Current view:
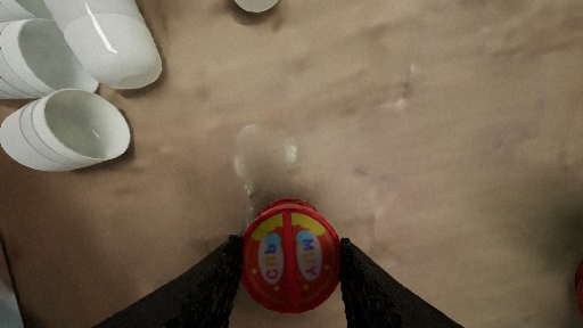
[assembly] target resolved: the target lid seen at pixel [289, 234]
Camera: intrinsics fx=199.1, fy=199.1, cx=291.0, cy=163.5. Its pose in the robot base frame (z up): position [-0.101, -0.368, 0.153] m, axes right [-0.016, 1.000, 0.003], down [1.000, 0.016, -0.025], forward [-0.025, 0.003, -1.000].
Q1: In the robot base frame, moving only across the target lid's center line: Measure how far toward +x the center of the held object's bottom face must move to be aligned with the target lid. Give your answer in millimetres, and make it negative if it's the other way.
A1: 3
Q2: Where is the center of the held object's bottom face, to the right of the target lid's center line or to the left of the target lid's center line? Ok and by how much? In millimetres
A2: Right, 1 mm
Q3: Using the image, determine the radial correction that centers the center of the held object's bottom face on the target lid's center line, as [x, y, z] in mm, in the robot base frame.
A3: [2.5, -0.7, 0.0]
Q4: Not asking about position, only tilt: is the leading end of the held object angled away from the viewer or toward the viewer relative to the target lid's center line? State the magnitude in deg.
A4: Away, 1°
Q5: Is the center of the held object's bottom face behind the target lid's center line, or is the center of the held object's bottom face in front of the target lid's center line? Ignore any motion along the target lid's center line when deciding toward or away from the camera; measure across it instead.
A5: In front
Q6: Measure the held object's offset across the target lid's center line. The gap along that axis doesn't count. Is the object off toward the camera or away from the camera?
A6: toward the camera
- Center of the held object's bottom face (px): (290,254)
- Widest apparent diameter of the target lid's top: 73 px
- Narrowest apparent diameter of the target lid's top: 71 px
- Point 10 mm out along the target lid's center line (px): (289,239)
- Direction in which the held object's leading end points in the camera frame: [0.00, 0.04, 1.00]
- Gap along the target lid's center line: 38 mm
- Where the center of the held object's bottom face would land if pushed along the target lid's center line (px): (290,230)
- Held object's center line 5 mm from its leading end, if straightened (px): (290,259)
